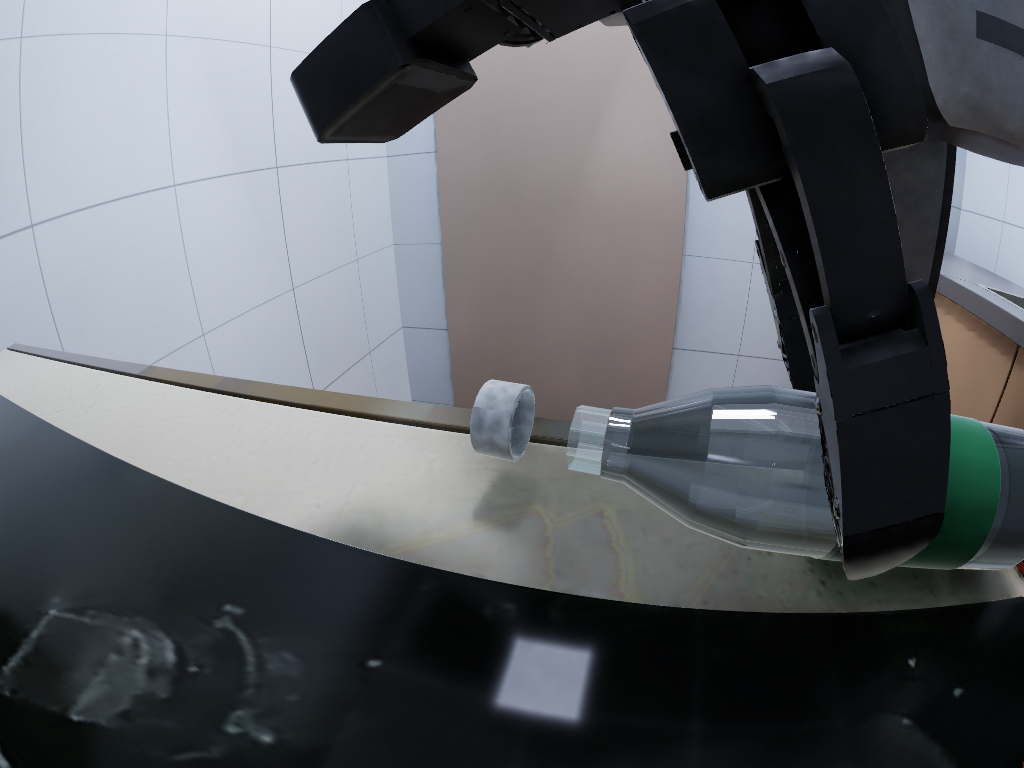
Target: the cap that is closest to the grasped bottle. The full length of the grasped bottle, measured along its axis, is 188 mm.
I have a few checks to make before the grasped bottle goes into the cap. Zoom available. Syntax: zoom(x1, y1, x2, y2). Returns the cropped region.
zoom(460, 200, 860, 600)
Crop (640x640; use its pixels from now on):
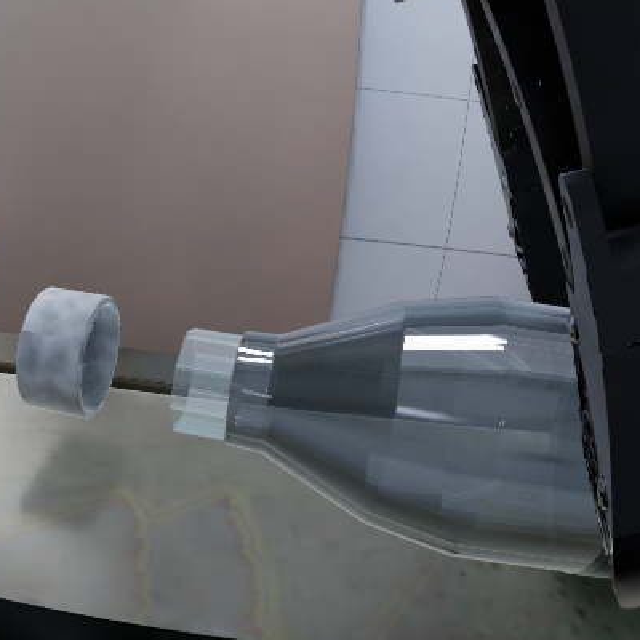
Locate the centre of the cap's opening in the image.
(100, 358)
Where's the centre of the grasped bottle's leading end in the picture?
(183, 378)
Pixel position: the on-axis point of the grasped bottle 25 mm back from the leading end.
(294, 397)
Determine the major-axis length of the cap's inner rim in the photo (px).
108
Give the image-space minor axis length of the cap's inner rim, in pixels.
32
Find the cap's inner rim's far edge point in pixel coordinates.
(115, 361)
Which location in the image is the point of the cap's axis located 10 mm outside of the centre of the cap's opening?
(141, 365)
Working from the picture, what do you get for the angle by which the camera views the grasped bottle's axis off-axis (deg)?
80
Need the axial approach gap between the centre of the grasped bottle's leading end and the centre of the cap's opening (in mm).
20.3
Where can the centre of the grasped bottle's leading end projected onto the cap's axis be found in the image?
(185, 373)
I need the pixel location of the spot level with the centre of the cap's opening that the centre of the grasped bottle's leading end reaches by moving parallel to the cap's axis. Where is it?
(97, 362)
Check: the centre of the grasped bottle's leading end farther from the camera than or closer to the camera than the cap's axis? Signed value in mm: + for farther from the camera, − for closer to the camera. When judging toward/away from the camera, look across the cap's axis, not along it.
-1.5
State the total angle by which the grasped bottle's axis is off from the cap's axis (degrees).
0
